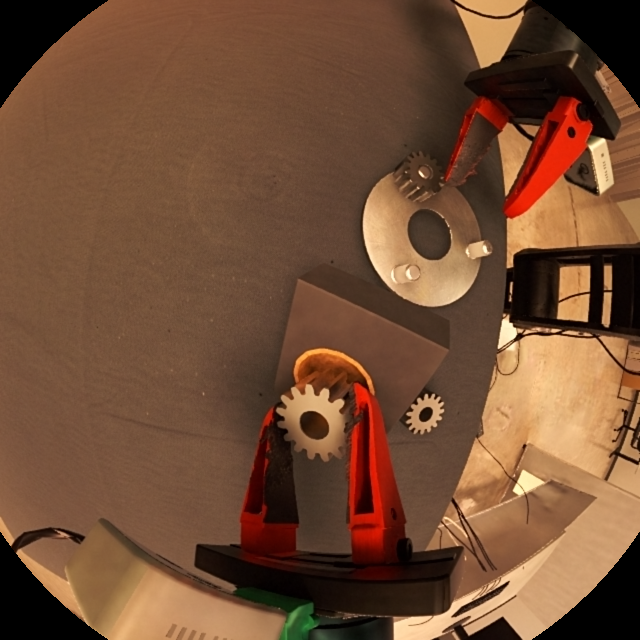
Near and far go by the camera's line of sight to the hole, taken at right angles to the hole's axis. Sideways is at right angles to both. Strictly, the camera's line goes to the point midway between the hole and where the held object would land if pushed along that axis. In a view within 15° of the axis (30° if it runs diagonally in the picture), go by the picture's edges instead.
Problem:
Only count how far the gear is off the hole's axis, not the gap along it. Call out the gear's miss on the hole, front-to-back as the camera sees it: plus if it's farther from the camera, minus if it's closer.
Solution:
+3.8 mm

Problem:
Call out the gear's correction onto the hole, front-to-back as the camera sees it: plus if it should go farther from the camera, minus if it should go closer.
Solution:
-3.8 mm

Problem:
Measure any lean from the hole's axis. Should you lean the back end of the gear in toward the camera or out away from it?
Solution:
away

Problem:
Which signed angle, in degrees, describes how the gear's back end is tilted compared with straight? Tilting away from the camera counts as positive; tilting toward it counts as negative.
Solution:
-18°

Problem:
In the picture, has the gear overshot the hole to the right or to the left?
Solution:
It has overshot to the right.

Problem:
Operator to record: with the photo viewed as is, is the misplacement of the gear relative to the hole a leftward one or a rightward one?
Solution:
Rightward

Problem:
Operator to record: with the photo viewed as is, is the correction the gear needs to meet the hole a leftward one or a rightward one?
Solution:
Leftward
